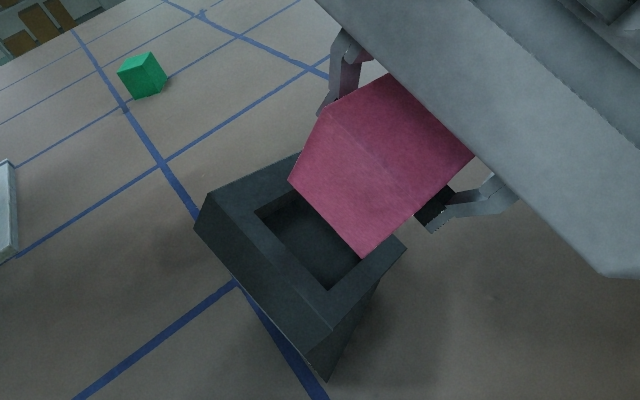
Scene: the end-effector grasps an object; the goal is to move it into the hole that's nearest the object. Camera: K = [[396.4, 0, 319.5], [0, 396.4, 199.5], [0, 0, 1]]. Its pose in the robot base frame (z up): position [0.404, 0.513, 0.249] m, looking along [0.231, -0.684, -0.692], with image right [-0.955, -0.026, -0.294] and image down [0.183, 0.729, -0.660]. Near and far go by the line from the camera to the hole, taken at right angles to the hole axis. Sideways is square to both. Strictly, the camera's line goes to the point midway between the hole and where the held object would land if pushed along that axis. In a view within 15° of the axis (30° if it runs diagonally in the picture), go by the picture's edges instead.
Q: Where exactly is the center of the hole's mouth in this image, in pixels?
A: (321, 227)
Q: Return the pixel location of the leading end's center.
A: (357, 193)
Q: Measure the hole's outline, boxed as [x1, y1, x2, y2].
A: [253, 175, 381, 293]
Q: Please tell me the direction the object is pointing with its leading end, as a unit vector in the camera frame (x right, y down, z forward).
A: [-0.32, 0.49, 0.81]
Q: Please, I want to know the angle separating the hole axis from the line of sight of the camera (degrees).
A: 45.7
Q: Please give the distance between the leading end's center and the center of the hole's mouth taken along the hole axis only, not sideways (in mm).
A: 34.5
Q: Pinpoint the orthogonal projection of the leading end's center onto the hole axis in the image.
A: (349, 193)
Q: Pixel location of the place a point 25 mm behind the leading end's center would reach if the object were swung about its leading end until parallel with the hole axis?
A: (381, 163)
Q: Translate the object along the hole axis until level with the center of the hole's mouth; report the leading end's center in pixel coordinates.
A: (329, 227)
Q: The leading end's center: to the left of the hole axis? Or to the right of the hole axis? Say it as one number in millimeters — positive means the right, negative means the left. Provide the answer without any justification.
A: 3.5
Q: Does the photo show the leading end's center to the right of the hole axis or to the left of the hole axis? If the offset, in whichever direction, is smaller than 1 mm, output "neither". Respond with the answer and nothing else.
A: Right
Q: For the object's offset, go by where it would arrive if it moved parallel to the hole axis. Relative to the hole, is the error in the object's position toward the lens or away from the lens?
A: Away from the lens
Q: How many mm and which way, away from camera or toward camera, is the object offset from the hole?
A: 4.5 mm away from the camera.
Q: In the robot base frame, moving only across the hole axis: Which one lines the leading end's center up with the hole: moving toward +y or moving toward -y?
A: +y
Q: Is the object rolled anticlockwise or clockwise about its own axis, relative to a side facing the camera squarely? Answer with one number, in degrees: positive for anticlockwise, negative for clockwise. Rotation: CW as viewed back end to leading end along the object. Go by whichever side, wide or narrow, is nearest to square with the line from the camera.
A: -10.5
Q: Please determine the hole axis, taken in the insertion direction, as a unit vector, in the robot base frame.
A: [0.69, 0.00, -0.72]
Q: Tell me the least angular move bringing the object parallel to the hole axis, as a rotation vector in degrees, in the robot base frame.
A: [8, -7, 7]
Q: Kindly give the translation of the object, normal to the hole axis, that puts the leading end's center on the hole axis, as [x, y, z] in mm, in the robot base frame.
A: [3.8, 2.3, 3.6]
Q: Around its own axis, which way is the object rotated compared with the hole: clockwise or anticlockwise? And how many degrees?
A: 0.2° clockwise
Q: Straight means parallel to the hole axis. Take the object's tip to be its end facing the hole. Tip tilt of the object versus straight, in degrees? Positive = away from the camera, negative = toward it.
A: +12.7°
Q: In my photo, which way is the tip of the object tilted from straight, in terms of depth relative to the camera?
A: Away from the camera
